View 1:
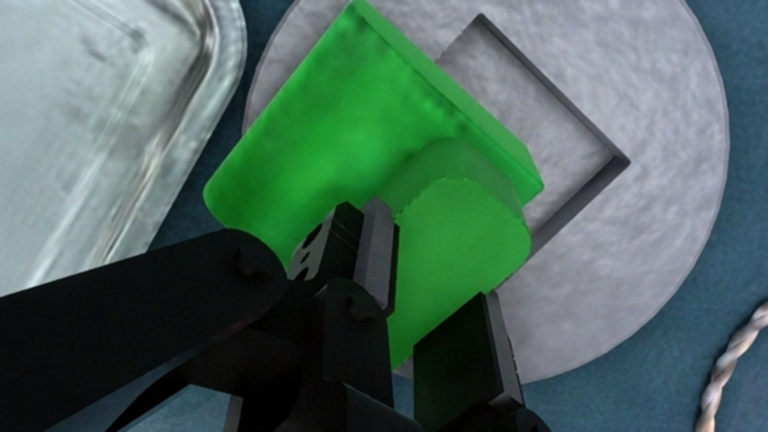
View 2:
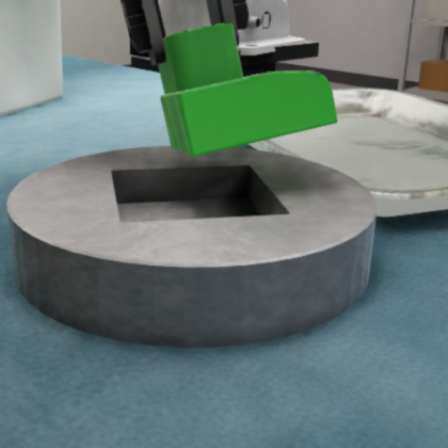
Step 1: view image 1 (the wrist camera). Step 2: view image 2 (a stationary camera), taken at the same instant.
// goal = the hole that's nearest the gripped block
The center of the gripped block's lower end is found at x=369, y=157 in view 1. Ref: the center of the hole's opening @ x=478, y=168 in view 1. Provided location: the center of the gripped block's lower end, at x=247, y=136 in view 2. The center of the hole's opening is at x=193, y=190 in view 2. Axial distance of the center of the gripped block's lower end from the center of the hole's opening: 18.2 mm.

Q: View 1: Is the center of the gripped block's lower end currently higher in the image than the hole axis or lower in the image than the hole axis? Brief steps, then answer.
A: Leading end at x=369, y=157, hole at x=478, y=168
Gap along the axis ≈ 18.2 mm
Pushed straight in, it lands at x=374, y=151
Its miss has a component of 16.9 px toward the top of the picture
Scale that way ≈ 3.1 px/mm
Offset = 16.9 / 3.1 = 5.5 mm
Final answer: higher
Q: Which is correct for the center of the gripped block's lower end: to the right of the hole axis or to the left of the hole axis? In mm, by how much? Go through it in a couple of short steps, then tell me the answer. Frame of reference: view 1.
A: Leading end at x=369, y=157, hole at x=478, y=168
Gap along the axis ≈ 18.2 mm
Pushed straight in, it lands at x=374, y=151
Its miss has a component of 104.3 px to the left
Scale that way ≈ 3.12 px/mm
Offset = 104.3 / 3.12 = 33.4 mm
Final answer: 33.4 mm left
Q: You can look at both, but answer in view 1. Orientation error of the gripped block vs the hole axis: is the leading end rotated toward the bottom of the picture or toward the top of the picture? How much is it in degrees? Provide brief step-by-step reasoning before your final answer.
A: Leading end at x=369, y=157
30 mm back along its center line: x=361, y=206
If it were straight, that would be at x=359, y=172
The difference has a component of 34.0 px toward the bottom of the picture
At about 4.08 px/mm, that's 34.0 / 4.08 = 8.3 mm
Its back end leans asin(8.3 / 30) = 16° that way, so its leading end points toward the top of the picture
Final answer: 16° up
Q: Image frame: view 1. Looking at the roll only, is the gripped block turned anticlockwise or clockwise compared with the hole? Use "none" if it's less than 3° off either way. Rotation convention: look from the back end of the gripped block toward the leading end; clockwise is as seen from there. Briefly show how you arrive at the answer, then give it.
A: Across its leading end, its midline runs from x=282, y=86 to x=448, y=221
Matched to the hole, that would run from x=283, y=84 to x=446, y=223
So it's rolled about 1° anticlockwise
Final answer: none
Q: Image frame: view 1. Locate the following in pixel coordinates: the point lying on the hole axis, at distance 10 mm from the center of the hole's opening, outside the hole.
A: x=482, y=173
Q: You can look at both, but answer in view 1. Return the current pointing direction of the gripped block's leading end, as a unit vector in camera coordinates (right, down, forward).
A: [0.05, -0.48, 0.87]
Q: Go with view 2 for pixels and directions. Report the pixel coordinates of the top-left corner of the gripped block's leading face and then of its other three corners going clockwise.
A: x=171, y=148, x=291, y=120, x=339, y=122, x=192, y=157
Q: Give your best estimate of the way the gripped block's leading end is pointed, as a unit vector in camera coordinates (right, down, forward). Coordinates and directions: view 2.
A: [0.21, 0.95, 0.21]
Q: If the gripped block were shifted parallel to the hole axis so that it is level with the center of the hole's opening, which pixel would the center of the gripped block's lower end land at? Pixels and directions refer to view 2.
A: x=246, y=175
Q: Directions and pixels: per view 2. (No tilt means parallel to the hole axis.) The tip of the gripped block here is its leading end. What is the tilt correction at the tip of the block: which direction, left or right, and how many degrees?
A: Left, 13°
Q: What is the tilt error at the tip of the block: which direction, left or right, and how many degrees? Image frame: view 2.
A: Right, 13°
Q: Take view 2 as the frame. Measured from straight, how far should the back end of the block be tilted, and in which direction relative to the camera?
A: 9°, toward the camera
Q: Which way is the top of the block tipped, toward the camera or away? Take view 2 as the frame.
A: away
